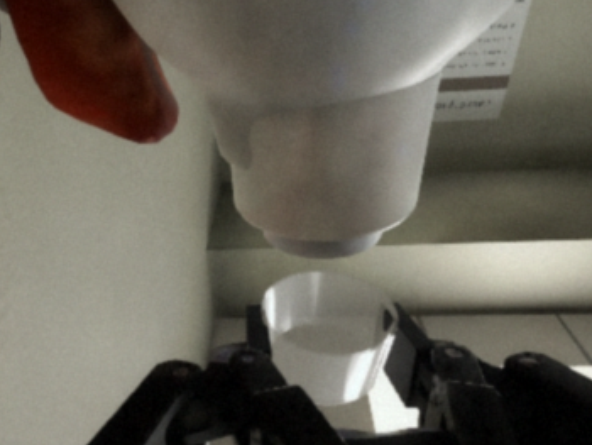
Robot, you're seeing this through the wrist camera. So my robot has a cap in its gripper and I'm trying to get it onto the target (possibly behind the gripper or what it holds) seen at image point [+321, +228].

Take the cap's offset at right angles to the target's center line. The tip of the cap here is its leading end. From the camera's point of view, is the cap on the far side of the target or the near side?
The near side
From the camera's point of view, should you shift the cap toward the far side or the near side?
The far side
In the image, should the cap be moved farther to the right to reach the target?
No
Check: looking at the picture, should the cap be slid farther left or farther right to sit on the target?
Farther left
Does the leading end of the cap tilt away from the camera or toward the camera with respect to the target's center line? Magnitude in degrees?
toward, 1°
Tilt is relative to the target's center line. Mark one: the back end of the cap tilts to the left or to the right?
left
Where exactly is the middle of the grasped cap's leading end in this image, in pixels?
[328, 308]
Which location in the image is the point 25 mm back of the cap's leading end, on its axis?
[320, 359]
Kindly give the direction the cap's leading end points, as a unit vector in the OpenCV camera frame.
[0.00, -0.76, -0.65]
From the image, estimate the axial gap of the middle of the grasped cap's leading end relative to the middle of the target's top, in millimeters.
21 mm
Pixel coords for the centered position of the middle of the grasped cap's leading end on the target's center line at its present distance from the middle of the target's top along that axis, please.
[319, 278]
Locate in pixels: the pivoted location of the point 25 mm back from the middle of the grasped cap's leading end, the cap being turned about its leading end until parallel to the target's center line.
[325, 361]
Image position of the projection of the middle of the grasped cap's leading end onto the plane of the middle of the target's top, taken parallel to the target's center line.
[332, 256]
